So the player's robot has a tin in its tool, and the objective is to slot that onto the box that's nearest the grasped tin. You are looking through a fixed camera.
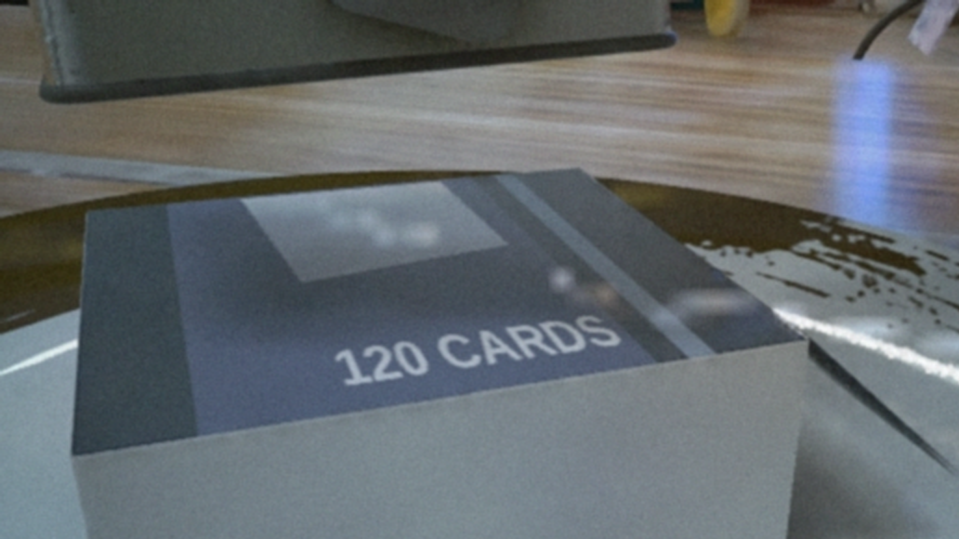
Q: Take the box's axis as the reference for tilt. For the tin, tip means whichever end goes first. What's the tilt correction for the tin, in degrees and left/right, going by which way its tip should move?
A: 3° left
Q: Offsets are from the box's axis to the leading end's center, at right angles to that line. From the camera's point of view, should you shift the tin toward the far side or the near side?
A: The near side
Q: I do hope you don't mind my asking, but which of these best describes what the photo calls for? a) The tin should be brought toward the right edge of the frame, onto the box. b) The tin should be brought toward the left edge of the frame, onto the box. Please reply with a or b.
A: a
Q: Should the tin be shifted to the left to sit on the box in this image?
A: No
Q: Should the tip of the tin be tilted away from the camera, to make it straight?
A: Yes
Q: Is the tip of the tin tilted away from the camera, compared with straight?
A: No
